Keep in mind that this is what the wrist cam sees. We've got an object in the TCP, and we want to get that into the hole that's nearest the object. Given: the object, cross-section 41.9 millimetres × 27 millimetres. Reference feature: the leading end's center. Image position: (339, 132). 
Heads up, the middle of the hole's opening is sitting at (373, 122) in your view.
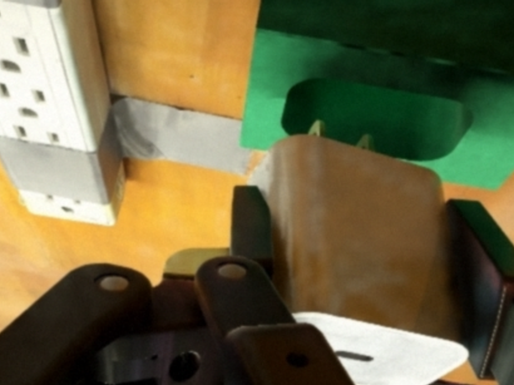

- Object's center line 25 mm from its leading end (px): (345, 218)
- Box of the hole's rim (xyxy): [281, 78, 473, 160]
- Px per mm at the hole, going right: 4.0
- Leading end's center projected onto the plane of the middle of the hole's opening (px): (344, 94)
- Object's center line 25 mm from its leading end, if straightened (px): (328, 228)
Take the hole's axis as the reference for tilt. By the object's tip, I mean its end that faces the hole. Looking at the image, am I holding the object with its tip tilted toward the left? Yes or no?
Yes
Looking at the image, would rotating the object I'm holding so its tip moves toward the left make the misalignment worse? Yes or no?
Yes
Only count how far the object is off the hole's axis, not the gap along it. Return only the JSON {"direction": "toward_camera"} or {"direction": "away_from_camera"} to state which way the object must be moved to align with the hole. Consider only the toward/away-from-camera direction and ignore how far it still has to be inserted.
{"direction": "away_from_camera"}
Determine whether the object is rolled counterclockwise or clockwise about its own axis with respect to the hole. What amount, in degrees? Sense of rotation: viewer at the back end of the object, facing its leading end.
16.7° clockwise
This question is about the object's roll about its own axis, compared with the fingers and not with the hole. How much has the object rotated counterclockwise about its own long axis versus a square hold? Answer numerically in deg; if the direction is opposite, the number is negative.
-17.8
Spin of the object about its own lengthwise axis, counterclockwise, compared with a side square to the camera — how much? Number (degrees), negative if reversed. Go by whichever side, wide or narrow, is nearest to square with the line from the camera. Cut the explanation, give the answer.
-30.6
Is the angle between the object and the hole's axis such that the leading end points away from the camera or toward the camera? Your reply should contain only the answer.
Away
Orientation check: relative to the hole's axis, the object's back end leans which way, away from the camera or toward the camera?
Toward
